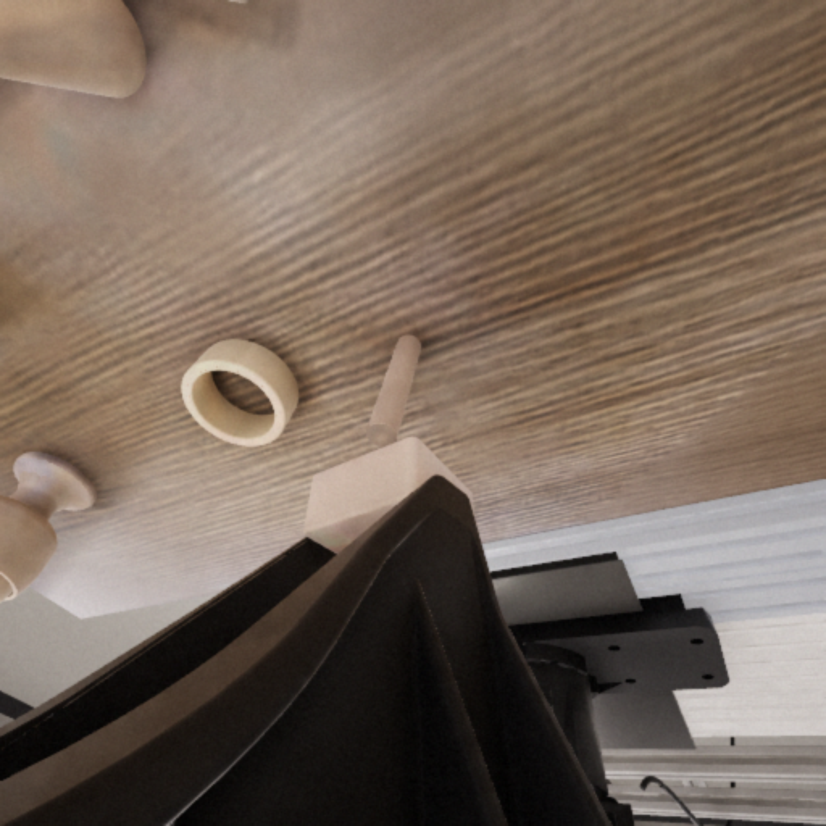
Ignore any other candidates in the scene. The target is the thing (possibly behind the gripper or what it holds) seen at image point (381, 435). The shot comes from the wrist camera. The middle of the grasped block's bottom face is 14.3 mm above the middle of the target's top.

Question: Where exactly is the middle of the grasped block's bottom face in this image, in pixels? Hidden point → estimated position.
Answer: [394, 485]

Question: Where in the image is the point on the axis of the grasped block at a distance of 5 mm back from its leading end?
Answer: [394, 502]

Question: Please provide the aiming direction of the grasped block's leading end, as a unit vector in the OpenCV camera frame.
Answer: [0.01, -0.74, 0.67]

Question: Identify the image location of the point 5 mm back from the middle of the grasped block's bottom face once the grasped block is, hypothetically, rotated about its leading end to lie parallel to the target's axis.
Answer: [391, 500]

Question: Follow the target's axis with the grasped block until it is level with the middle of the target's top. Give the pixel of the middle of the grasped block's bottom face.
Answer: [403, 446]

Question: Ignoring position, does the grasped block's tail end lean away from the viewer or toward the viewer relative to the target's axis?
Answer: away

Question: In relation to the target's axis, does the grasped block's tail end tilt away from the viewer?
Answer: yes

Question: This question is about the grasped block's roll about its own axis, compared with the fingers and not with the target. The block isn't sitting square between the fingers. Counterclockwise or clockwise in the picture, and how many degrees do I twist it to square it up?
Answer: Counterclockwise, 6°

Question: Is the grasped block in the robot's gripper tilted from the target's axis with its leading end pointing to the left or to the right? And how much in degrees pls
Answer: left, 10°

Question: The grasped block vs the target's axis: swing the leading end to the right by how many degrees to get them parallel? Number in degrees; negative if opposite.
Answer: +10

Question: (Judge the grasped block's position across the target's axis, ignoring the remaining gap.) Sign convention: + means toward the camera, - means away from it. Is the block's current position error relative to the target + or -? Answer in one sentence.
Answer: The error is -.

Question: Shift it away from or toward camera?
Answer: Toward

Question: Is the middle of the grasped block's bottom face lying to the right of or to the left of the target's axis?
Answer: right

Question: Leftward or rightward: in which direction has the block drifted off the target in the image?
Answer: Rightward

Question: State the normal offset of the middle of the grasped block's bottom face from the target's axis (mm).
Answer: 6.9 mm
